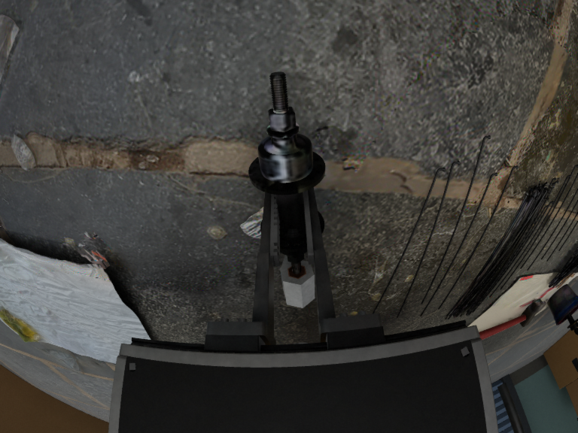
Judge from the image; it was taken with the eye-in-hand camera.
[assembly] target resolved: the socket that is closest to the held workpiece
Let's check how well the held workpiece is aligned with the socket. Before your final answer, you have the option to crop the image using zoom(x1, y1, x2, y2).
zoom(240, 220, 340, 320)
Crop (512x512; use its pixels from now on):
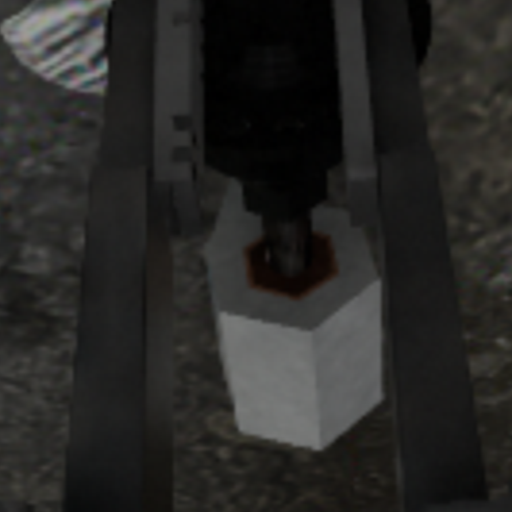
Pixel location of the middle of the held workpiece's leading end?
(290, 259)
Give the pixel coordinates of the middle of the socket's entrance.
(290, 261)
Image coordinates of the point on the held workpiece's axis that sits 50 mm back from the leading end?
(270, 47)
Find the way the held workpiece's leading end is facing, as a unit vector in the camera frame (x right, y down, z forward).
[0.08, 0.71, 0.70]
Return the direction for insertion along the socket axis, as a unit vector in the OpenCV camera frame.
[0.08, 0.77, 0.63]
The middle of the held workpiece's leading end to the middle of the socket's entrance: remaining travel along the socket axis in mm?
7 mm
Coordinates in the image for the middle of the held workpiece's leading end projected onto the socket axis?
(288, 235)
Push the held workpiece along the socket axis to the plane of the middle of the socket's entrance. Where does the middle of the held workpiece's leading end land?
(292, 285)
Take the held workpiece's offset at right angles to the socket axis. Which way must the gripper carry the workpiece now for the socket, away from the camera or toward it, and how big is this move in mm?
Away from the camera, 5 mm.
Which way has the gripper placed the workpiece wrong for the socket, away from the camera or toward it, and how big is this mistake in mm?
Toward the camera, 5 mm.
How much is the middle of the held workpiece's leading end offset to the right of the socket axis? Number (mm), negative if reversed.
0
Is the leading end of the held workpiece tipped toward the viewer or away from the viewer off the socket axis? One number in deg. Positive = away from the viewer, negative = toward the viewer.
6
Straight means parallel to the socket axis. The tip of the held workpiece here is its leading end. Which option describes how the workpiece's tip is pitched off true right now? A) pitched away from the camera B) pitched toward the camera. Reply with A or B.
A
